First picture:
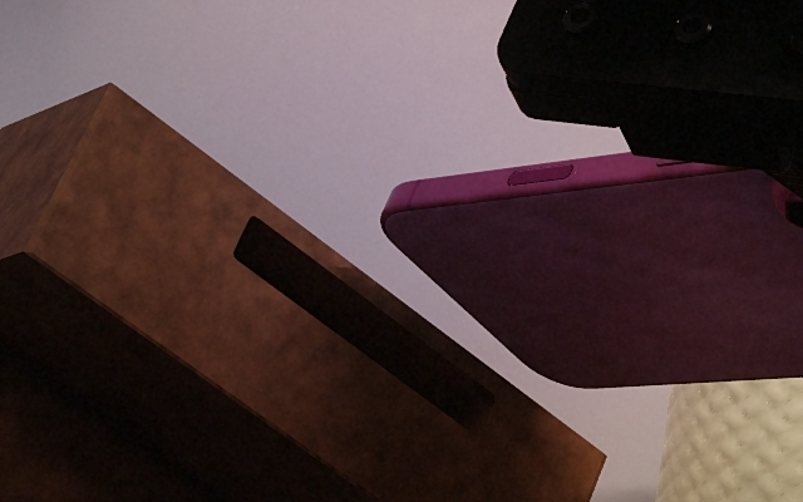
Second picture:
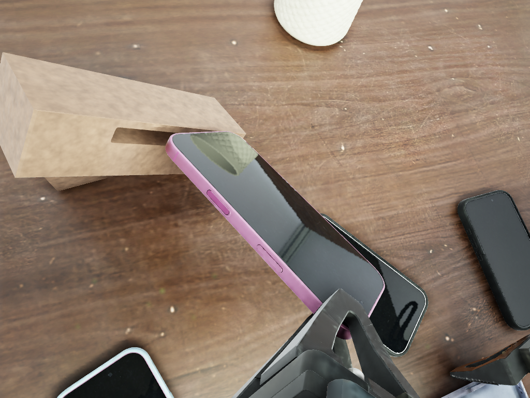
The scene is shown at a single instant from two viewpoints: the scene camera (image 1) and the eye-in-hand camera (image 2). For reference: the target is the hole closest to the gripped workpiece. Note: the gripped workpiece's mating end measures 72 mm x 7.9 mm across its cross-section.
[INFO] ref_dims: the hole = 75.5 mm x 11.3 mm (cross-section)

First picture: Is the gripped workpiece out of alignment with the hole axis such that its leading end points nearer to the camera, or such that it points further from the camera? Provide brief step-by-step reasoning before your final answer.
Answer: If it were straight, the gripped workpiece would be seen about 39° from end-on
It's seen about 46° from end-on
Its back end leans 46 - 39 = 7° further from the camera, so its leading end points nearer to the camera
So: nearer
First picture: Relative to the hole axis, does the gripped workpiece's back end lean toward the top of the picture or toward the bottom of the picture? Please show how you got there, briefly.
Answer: Leading end at (463, 291)
50 mm back along its center line: (633, 276)
If it were straight, that would be at (609, 254)
The difference has a component of 26.5 px toward the bottom of the picture
At about 4.78 px/mm, that's 26.5 / 4.78 = 5.5 mm
Its back end leans asin(5.5 / 50) = 6° that way, so its leading end points toward the top of the picture
So: down
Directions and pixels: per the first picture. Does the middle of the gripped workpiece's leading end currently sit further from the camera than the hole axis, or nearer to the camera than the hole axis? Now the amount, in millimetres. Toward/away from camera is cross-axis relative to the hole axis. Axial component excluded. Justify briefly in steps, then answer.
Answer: The first picture: leading end at (463, 291), hole at (368, 328)
The second picture: leading end at (200, 135), hole at (167, 139)
Let g be the gap along the axis, d the offset away from the first picture's camera, and s the offset downward in the first picture
s ≈ -2.7 mm
In the first picture it looks 22.6 mm out along the axis: 0.6 g + 0.8 d = 22.6
In the second picture it looks 18.4 mm across the axis (right is positive): 0.99 d - 0.13 s = 18.4
Solving: g = 13.4 mm, d = 18.2 mm
So: 18.2 mm further
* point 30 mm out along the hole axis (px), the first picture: (449, 308)
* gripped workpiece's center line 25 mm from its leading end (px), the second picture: (225, 161)
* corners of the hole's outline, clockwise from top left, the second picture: (116, 127), (212, 136), (205, 147), (110, 142)
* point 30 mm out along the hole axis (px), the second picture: (190, 169)
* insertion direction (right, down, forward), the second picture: [-0.59, -0.71, 0.38]
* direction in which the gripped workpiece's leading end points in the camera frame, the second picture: [-0.68, -0.69, 0.25]
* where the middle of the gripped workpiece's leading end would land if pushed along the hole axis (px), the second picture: (190, 122)
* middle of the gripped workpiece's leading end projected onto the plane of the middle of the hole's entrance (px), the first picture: (427, 301)
